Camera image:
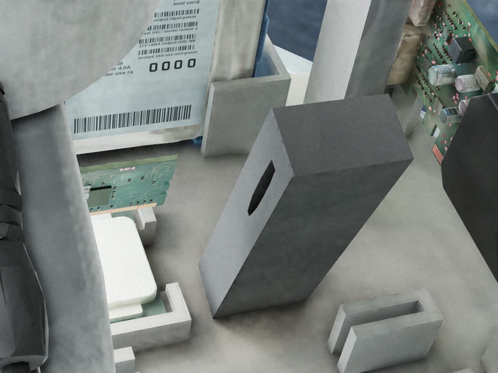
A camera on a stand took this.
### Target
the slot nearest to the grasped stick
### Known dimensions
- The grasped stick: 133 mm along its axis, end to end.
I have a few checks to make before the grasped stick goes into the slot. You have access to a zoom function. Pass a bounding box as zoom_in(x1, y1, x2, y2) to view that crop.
zoom_in(40, 0, 300, 260)
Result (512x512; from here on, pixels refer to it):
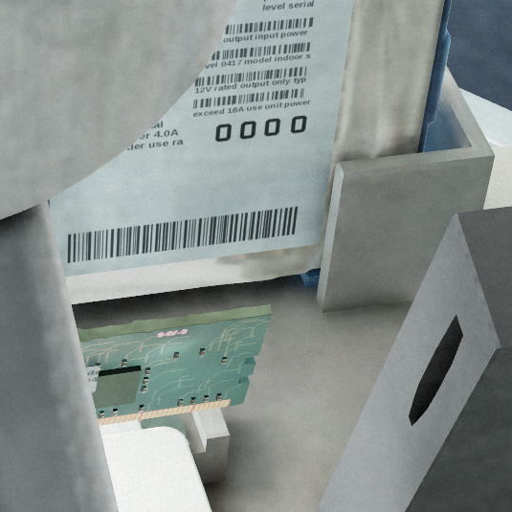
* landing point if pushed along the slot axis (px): (401, 335)
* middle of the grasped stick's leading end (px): (256, 356)
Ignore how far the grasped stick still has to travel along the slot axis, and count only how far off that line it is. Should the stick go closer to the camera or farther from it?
Closer
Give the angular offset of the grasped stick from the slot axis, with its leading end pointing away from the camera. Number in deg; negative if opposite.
-1
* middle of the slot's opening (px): (433, 375)
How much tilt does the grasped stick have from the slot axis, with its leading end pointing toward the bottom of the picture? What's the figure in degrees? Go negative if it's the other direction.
0
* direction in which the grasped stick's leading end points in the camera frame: [0.94, -0.14, 0.31]
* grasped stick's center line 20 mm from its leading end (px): (130, 374)
